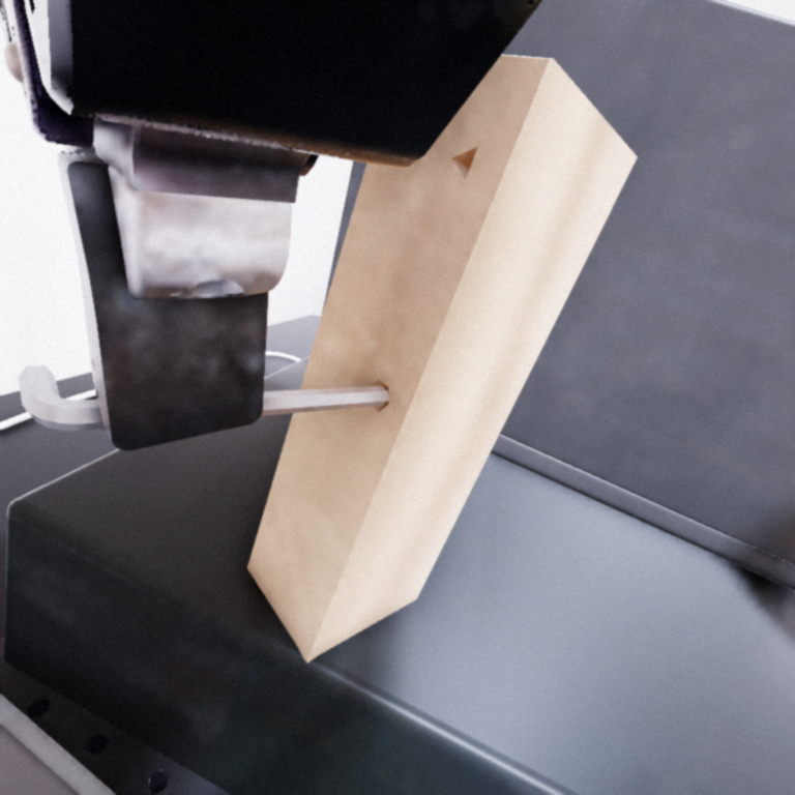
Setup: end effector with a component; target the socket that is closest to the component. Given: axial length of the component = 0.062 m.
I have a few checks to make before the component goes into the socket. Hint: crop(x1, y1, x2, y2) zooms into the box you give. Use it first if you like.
crop(230, 310, 430, 510)
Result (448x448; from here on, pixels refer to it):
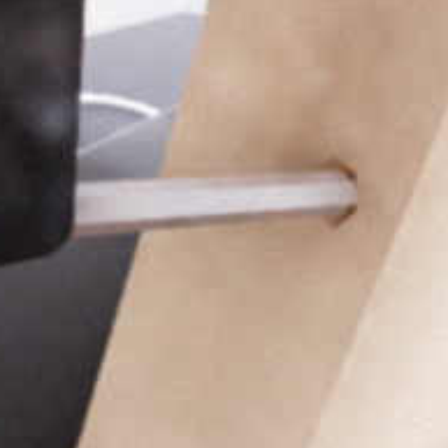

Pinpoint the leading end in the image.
(341, 192)

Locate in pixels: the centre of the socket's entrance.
(333, 192)

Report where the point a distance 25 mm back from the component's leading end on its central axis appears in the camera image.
(112, 207)

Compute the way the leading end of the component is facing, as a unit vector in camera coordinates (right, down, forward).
[0.75, -0.05, 0.66]

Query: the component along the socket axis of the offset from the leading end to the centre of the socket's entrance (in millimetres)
2.4 mm

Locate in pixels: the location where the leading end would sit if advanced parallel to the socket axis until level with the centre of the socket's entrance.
(358, 191)

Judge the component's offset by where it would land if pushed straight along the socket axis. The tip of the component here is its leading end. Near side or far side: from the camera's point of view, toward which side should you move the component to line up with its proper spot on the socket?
Far side

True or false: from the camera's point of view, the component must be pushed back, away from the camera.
True

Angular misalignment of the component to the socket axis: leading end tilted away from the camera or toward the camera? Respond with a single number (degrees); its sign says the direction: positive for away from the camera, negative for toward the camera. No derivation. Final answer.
-6

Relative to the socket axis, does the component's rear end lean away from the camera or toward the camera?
Away
